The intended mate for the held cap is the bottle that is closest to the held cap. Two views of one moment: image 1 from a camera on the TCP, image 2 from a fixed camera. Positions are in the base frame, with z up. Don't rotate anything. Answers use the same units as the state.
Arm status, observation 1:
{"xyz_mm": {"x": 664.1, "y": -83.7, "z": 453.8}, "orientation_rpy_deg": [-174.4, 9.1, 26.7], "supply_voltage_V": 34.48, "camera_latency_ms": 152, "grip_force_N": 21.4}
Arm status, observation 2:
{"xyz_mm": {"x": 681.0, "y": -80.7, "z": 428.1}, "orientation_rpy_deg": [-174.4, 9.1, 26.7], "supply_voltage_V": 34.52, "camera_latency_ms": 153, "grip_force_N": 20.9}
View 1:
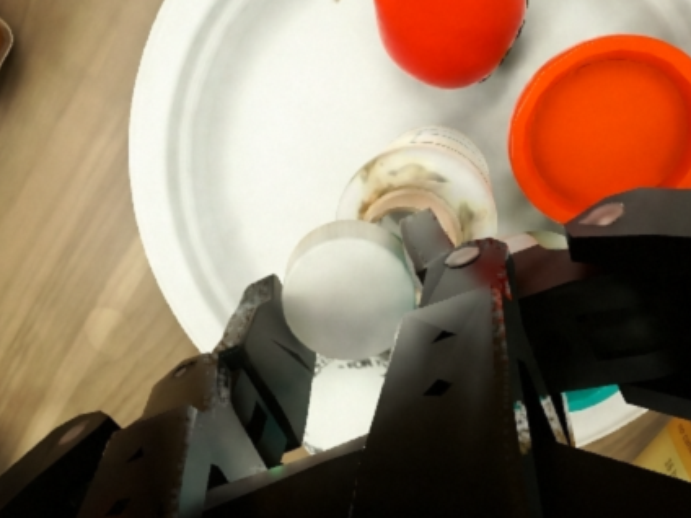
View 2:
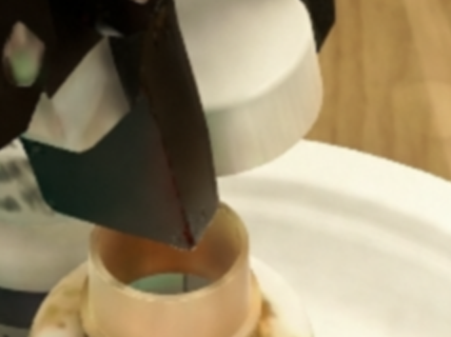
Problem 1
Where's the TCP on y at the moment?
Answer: -80.7

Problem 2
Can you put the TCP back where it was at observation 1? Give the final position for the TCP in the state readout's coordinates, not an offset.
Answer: {"x": 664.1, "y": -83.7, "z": 453.8}

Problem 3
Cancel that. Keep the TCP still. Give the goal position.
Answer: {"x": 681.0, "y": -80.7, "z": 428.1}
